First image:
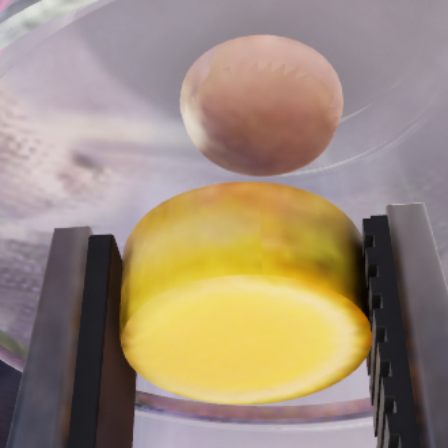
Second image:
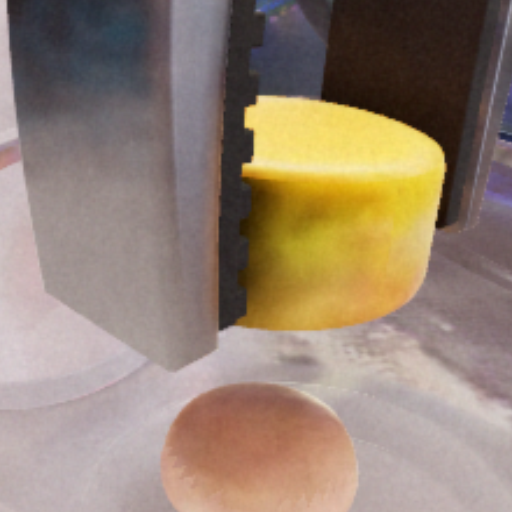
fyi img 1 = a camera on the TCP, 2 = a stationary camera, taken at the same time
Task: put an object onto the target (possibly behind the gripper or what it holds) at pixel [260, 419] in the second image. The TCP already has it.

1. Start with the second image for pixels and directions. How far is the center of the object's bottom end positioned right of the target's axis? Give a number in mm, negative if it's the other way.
+1
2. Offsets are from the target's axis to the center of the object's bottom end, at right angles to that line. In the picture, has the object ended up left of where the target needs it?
No
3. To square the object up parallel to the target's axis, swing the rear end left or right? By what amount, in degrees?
0°
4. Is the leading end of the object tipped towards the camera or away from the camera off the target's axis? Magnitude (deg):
0°
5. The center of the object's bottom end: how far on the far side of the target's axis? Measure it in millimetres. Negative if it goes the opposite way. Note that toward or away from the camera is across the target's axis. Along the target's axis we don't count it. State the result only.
+4
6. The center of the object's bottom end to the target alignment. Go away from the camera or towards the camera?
towards
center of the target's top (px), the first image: [263, 139]
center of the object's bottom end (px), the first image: [243, 255]
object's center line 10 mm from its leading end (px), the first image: [243, 318]
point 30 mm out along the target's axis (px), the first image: [267, 315]
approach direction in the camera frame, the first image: [0.03, -0.76, 0.65]
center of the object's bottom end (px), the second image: [278, 256]
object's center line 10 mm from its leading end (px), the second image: [289, 167]
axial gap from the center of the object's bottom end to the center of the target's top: 19 mm
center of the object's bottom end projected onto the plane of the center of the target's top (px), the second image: [266, 401]
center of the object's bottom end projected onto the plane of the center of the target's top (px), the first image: [243, 149]
